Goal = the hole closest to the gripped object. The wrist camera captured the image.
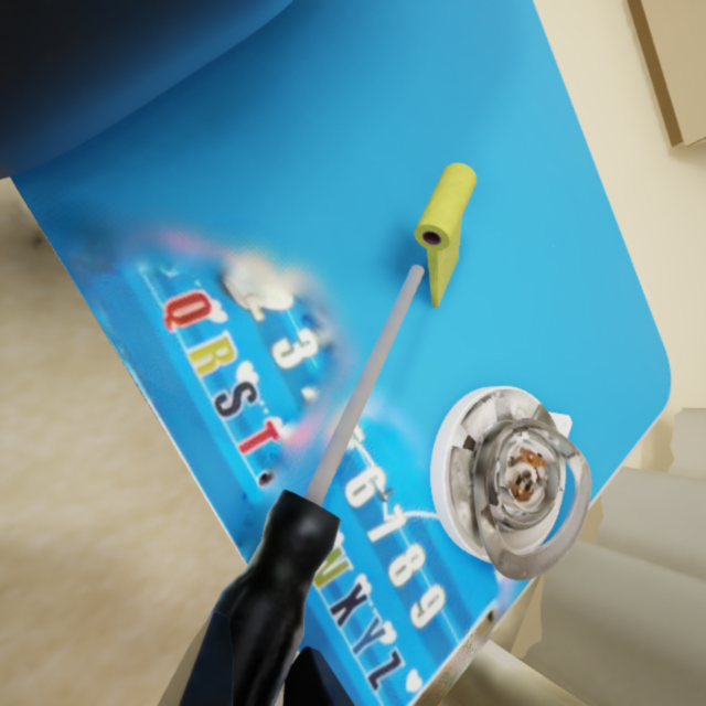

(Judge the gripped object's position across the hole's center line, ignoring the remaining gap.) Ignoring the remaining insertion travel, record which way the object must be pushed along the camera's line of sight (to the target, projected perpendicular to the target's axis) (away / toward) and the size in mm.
Away, 5.5 mm

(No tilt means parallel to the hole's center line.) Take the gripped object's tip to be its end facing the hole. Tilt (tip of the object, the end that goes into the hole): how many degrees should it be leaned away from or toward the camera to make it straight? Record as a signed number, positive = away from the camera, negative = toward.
-9°

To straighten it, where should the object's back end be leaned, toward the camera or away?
It should be leaned away from the camera.

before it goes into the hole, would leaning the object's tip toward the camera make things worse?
no
